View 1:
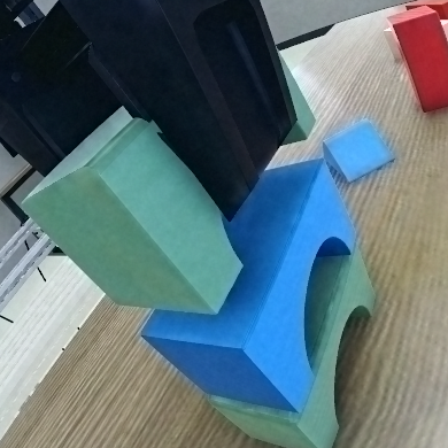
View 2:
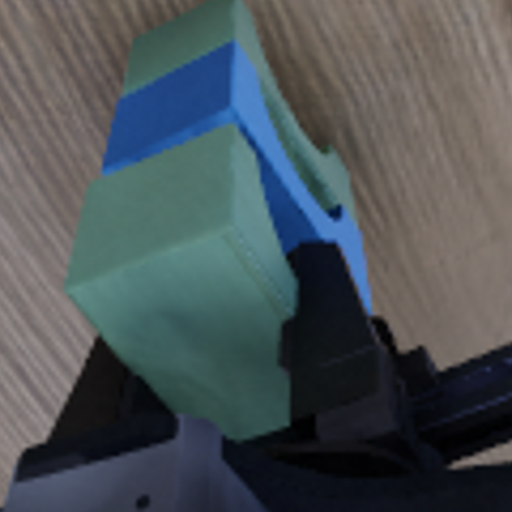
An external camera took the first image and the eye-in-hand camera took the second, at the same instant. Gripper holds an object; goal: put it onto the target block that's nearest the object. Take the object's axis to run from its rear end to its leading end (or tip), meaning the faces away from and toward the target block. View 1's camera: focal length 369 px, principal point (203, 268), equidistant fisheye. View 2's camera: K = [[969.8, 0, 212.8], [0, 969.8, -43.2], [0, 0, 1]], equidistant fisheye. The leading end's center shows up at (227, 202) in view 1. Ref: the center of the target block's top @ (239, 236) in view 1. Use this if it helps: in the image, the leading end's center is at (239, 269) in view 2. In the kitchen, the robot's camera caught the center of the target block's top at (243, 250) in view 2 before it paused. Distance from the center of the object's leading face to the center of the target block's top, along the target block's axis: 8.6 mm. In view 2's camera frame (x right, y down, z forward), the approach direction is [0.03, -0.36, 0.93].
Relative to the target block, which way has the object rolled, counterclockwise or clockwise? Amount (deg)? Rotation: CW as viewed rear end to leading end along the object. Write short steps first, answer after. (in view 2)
Across its leading end, its midline runs from (171, 295) to (310, 240)
Matched to the target block, that would run from (172, 296) to (309, 238)
So it's rolled about 2° clockwise
Answer: clockwise, 2°
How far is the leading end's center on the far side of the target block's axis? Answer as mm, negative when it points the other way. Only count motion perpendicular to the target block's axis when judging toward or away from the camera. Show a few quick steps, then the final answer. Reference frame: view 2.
View 2: leading end at (239, 269), target block at (243, 250)
View 1: leading end at (227, 202), target block at (239, 236)
Let g be the gap along the axis, d the offset away from view 2's camera, and s the offset to the right in view 2
s ≈ -0.6 mm
In view 2 it looks 3.6 mm out along the axis: 0.62 g + 0.79 d = 3.6
In view 1 it looks 7.9 mm out along the axis: 0.86 g - 0.13 d - 0.5 s = 7.9
Solving: g = 8.5 mm, d = -2.1 mm
Answer: -2.1
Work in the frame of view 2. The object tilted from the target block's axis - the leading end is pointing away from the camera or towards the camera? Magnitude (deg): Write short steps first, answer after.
Leading end at (239, 269)
30 mm back along its center line: (237, 383)
If it were straight, that would be at (237, 381)
The difference has a component of 1.9 px away from the camera
At about 4.1 px/mm, that's 1.9 / 4.1 = 0.5 mm
Its rear end leans asin(0.5 / 30) = 1° that way, so its leading end points towards the camera
Answer: towards, 1°
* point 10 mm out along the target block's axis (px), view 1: (218, 204)
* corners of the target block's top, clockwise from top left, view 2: (96, 171), (233, 105), (376, 316), (250, 367)
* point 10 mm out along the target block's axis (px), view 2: (242, 282)
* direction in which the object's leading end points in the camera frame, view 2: [0.04, -0.37, 0.93]
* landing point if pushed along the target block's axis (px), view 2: (240, 241)
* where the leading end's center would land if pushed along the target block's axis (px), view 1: (244, 229)
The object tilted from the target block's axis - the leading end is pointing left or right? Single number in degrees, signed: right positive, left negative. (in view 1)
1
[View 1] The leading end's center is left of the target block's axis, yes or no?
no
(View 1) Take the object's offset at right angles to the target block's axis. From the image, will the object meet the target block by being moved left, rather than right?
Yes
